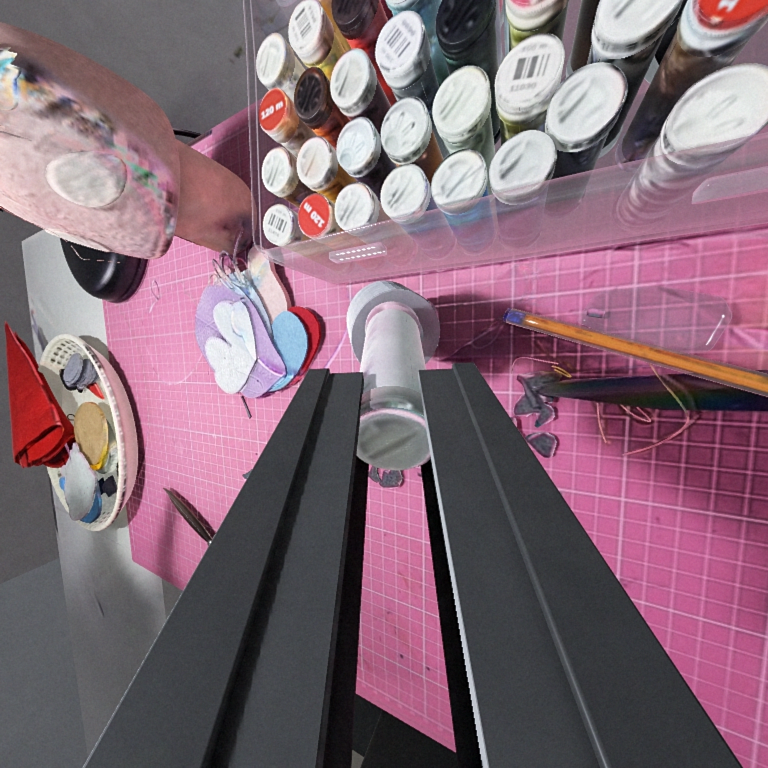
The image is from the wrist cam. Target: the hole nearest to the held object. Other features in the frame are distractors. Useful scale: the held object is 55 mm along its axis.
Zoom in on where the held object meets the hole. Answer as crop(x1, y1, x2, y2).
crop(320, 220, 590, 490)
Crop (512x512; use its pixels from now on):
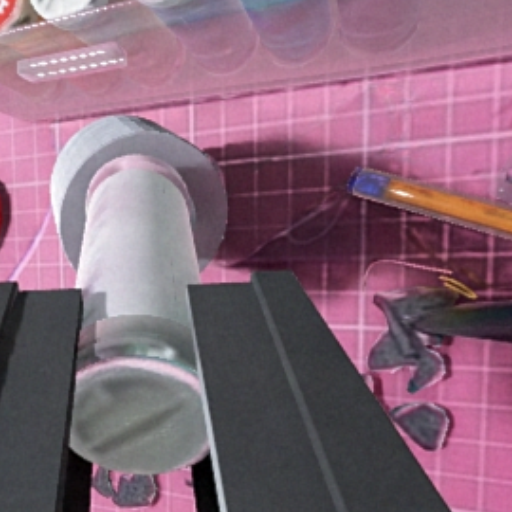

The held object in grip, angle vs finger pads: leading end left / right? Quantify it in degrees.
2° right

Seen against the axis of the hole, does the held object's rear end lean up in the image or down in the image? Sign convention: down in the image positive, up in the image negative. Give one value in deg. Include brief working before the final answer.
Leading end at x=138, y=202
50 mm back along its center line: x=134, y=378
If it were straight, that would be at x=229, y=323
The difference has a component of 53.1 px down in the image
At about 7.62 px/mm, that's 53.1 / 7.62 = 7.0 mm
Its rear end leans asin(7.0 / 50) = 8° that way, so its leading end points up in the image
Answer: 8

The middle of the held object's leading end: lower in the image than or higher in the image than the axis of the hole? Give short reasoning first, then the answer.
Leading end at x=138, y=202, hole at x=145, y=222
Gap along the axis ≈ 4.5 mm
Pushed straight in, it lands at x=133, y=196
Its miss has a component of 26.4 px up in the image
Scale that way ≈ 4.8 px/mm
Offset = 26.4 / 4.8 = 5.5 mm
Answer: Higher

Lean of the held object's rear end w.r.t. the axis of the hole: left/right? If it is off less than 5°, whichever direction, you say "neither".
Left
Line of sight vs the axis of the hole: 21°
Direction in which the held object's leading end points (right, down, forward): [0.03, -0.57, 0.82]
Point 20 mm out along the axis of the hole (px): x=169, y=257
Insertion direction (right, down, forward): [-0.17, -0.45, 0.88]
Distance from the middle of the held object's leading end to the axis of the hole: 6.1 mm
